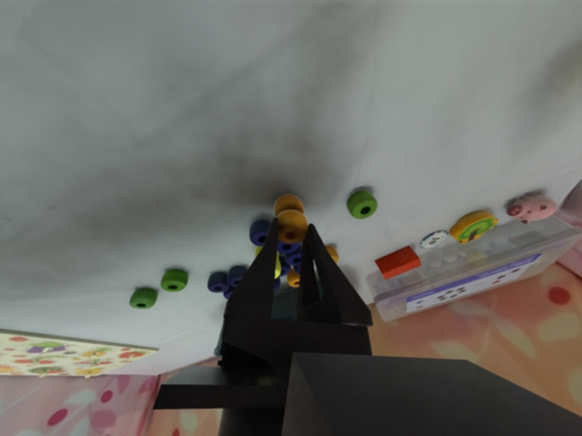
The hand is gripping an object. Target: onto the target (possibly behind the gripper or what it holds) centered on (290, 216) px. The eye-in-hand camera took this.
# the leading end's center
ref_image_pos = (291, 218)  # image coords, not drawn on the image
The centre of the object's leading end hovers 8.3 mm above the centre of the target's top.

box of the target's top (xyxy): [276, 205, 303, 225]
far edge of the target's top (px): (292, 225)
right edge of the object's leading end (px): (305, 217)
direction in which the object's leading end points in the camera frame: [0.01, -0.75, 0.66]
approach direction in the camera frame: [-0.16, -0.68, 0.72]
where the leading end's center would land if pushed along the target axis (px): (289, 212)
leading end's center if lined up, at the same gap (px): (291, 222)

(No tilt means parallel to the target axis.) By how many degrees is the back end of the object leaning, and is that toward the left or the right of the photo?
11°, toward the left.

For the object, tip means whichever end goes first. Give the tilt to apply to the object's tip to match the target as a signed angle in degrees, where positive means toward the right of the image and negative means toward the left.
-11°

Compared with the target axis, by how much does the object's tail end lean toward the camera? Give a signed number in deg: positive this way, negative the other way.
-4

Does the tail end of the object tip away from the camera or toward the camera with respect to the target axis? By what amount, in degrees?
away, 4°

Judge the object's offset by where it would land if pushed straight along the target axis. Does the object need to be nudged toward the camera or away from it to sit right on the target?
Away from it
